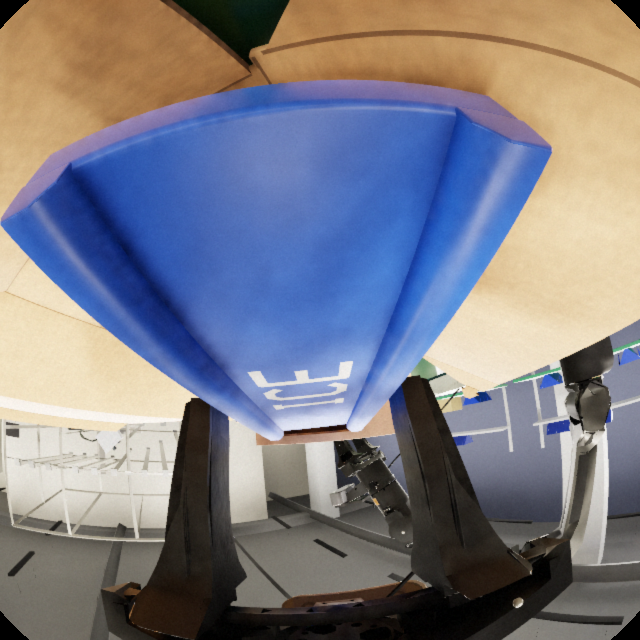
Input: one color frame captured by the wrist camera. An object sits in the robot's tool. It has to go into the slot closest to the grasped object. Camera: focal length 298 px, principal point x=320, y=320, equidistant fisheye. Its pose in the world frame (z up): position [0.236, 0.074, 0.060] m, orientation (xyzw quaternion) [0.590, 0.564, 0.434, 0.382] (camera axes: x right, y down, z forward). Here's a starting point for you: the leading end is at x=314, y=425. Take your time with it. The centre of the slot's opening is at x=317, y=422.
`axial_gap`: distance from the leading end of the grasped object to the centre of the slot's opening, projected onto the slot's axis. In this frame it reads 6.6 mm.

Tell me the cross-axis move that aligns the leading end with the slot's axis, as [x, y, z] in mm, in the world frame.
[0.0, 1.9, -2.1]
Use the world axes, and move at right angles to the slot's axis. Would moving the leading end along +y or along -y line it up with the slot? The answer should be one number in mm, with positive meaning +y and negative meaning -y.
1.9
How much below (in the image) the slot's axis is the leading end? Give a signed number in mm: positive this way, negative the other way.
2.2
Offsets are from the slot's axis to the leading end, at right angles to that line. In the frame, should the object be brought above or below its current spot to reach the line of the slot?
Above
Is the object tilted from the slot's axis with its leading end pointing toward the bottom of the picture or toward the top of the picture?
down
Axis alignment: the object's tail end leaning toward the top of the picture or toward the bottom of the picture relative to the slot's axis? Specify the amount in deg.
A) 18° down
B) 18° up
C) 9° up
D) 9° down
C
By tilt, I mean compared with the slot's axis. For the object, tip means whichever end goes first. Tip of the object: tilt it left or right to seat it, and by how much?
Left by 2°
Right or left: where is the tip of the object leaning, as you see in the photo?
right
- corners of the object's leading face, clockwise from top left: x=267, y=419, x=359, y=409, x=362, y=430, x=269, y=440
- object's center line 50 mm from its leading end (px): x=311, y=411
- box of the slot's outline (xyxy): [270, 406, 363, 436]
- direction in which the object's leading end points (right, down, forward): [0.02, 0.48, 0.88]
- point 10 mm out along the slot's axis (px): x=317, y=422
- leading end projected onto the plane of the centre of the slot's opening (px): x=314, y=425
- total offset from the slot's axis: 2.8 mm
